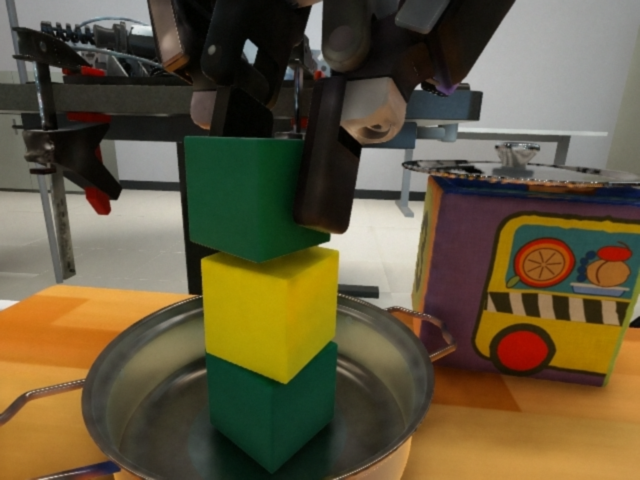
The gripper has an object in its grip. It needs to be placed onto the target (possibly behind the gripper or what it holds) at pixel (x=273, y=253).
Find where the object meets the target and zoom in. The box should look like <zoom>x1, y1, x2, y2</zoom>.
<zoom>100, 90, 380, 370</zoom>
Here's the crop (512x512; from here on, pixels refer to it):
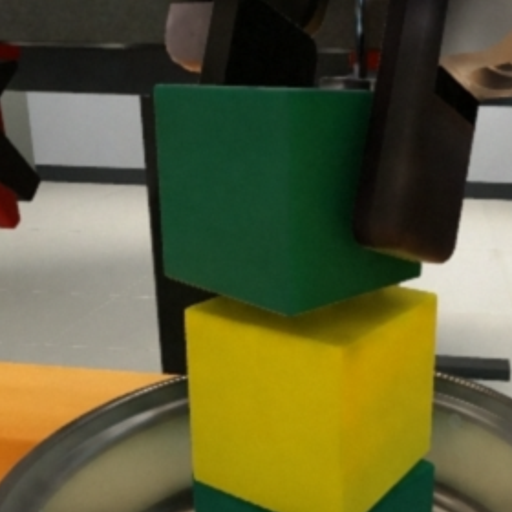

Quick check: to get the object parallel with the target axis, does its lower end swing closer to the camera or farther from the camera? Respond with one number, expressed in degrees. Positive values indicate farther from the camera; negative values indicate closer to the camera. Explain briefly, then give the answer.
If it were straight, the object would be seen about 74° from end-on
It's seen about 74° from end-on
Its top leans 74 - 74 = 0°
Answer: 0

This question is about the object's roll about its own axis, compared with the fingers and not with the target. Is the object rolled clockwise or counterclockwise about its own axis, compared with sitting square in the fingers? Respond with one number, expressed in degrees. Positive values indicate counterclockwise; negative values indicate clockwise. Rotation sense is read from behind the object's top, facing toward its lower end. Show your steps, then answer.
Across its lower end, its midline runs from (220, 296) to (357, 261)
Square in the fingers, that would run from (233, 300) to (345, 259)
So it's rolled about 11° clockwise
Answer: -11

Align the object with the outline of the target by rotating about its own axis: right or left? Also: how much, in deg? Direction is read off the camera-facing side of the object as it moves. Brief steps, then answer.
Across its lower end, its midline runs from (220, 296) to (357, 261)
Matched to the target, that would run from (232, 299) to (346, 259)
So it's rolled about 10° left
Answer: 10° right
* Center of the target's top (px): (317, 299)
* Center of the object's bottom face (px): (295, 277)
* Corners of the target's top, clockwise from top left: (180, 307), (299, 265), (440, 292), (343, 348)
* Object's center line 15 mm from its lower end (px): (294, 183)
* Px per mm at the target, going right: 6.3
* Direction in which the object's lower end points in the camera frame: [-0.03, 0.96, 0.26]
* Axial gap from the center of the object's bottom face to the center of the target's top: 3.1 mm
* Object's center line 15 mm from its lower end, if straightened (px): (294, 183)
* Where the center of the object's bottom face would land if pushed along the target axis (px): (295, 296)
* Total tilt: 1°
